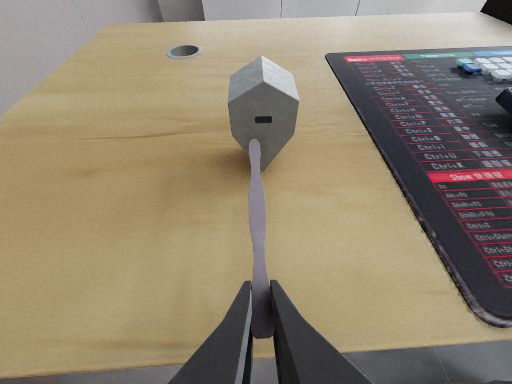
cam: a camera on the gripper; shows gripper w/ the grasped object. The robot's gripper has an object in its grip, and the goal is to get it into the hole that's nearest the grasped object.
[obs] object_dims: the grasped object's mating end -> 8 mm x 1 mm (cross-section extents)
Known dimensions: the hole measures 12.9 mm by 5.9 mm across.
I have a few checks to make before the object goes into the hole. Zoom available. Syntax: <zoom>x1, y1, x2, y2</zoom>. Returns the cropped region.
<zoom>190, 90, 290, 190</zoom>
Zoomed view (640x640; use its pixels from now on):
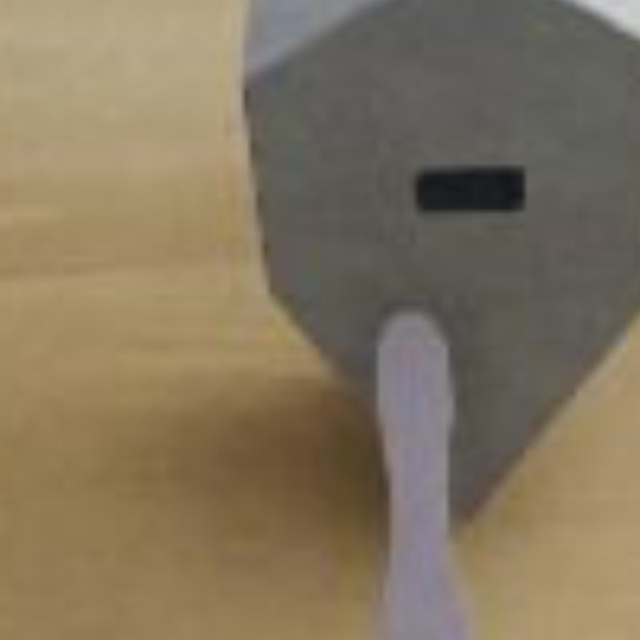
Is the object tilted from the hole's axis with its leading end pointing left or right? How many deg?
1° left
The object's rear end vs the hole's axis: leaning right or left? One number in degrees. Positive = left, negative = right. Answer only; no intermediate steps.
-1
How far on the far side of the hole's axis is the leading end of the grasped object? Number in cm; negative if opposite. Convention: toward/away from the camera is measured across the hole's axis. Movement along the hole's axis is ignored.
0.4
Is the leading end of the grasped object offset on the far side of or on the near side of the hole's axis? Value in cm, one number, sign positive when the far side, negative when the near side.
0.4
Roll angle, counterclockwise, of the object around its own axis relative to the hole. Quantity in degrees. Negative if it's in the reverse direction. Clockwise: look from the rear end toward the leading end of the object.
1
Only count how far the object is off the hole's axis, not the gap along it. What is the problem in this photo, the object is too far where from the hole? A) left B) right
A
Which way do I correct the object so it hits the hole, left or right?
right
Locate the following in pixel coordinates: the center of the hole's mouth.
[470, 190]
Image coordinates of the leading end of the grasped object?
[409, 313]
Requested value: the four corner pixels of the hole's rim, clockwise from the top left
[414, 170], [526, 166], [524, 210], [415, 214]
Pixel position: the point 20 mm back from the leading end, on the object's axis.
[415, 439]
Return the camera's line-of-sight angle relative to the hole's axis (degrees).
34
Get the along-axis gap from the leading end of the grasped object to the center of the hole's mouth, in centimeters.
1.7
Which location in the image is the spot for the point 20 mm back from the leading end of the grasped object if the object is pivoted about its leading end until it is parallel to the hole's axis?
[412, 438]
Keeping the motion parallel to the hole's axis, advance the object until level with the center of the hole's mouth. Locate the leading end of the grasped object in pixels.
[406, 223]
